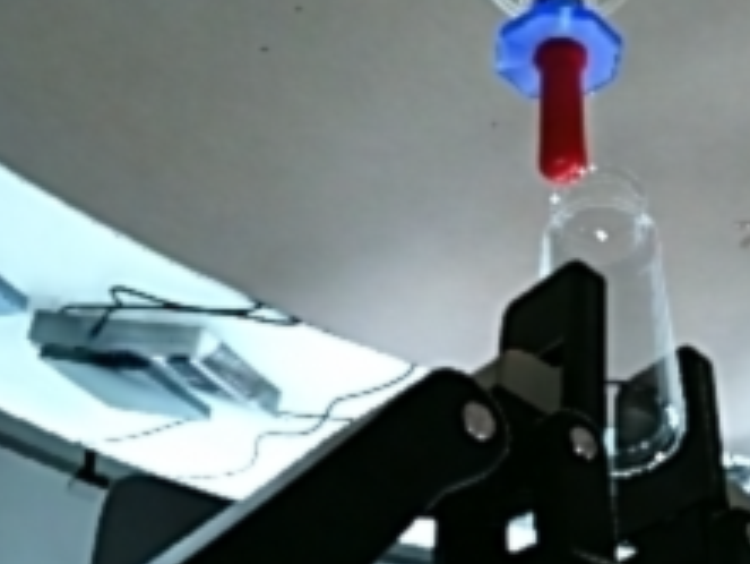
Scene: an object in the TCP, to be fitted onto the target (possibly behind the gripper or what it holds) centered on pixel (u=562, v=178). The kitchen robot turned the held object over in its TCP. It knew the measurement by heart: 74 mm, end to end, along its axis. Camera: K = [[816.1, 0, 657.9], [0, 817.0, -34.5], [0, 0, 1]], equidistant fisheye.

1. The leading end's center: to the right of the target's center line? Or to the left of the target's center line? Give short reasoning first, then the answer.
Leading end at x=599, y=200, target at x=562, y=178
Gap along the axis ≈ 7.3 mm
Pushed straight on, it lands at x=597, y=176
Its miss has a component of 35.0 px to the right
Scale that way ≈ 3.97 px/mm
Offset = 35.0 / 3.97 = 8.8 mm
Final answer: right
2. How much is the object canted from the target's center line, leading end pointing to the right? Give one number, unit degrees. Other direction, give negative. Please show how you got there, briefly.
Leading end at x=599, y=200
50 mm back along its center line: x=605, y=342
If it were straight, that would be at x=611, y=390
The difference has a component of 5.2 px to the left
At about 4.92 px/mm, that's 5.2 / 4.92 = 1.1 mm
Its back end leans asin(1.1 / 50) = 1° that way, so its leading end points to the right
Final answer: 1
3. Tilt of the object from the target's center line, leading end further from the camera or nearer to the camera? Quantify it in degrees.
further, 22°
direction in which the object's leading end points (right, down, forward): [-0.08, -0.31, 0.95]
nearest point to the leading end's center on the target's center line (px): x=563, y=202
